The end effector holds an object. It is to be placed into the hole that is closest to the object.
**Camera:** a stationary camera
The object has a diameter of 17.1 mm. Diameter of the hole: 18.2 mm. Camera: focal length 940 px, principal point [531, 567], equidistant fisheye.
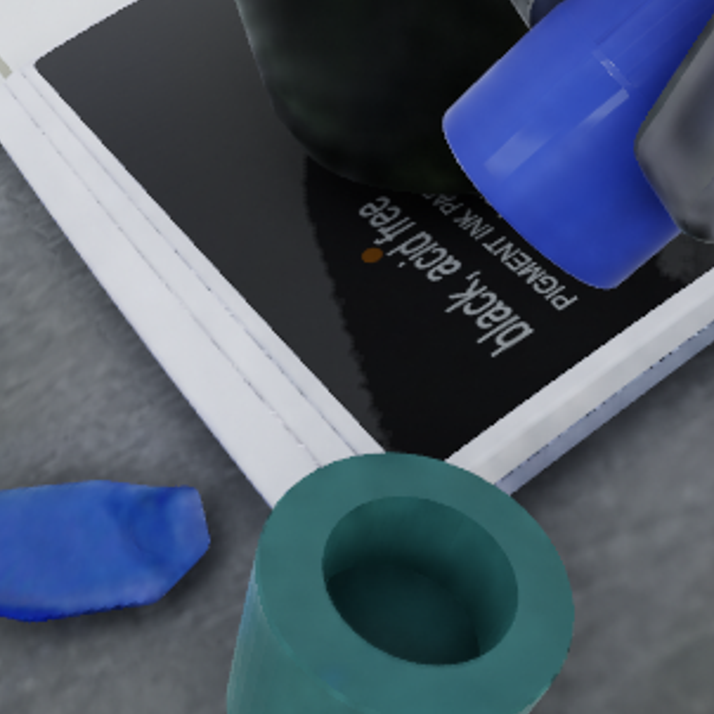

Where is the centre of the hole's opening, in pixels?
[422, 576]
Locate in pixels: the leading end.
[532, 198]
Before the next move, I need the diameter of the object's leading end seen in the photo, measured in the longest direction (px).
243 px
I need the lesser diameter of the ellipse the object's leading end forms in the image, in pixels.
65 px
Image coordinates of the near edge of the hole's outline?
[390, 655]
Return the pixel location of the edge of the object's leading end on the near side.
[519, 237]
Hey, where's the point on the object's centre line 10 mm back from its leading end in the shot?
[637, 103]
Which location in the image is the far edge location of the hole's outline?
[451, 507]
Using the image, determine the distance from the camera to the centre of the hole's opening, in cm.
8.4 cm
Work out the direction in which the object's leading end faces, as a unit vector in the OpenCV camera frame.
[-0.70, 0.51, 0.50]
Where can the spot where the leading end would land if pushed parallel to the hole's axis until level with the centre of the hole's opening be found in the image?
[399, 503]
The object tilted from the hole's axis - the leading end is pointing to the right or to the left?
left
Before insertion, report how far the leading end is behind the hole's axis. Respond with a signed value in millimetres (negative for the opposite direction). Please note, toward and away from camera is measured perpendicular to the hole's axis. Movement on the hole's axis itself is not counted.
+6.8
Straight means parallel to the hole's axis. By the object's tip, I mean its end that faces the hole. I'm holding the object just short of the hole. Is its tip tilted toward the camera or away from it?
Toward the camera.
